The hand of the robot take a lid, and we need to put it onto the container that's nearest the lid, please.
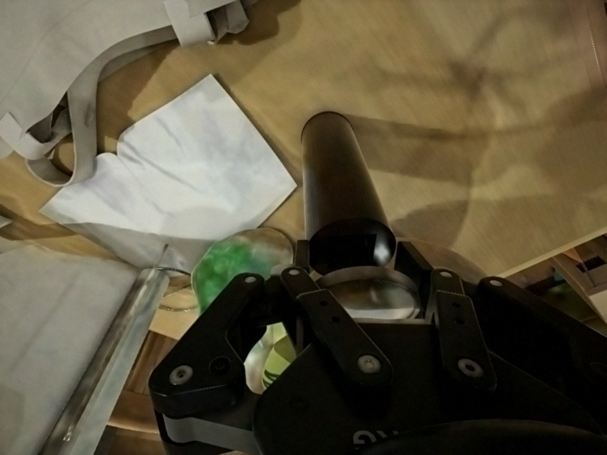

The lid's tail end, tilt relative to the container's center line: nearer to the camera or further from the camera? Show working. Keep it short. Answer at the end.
If it were straight, the lid would be seen about 57° from end-on
It's seen about 60° from end-on
Its tail end leans 60 - 57 = 3° further from the camera, so its leading end points nearer to the camera
Answer: further

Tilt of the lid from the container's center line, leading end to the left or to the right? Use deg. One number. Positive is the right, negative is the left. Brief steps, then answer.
Leading end at [360, 299]
10 mm back along its center line: [362, 317]
If it were straight, that would be at [363, 316]
The difference has a component of 1.3 px to the left
At about 2.09 px/mm, that's 1.3 / 2.09 = 0.6 mm
Its tail end leans asin(0.6 / 10) = 3° that way, so its leading end points to the right
Answer: 3
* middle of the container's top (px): [350, 252]
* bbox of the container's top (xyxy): [305, 217, 396, 280]
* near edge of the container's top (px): [343, 218]
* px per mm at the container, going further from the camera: 1.1
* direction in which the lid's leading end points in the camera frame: [0.03, -0.71, 0.71]
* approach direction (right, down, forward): [-0.02, -0.66, 0.75]
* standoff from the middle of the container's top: 33.7 mm
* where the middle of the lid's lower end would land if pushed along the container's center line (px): [350, 251]
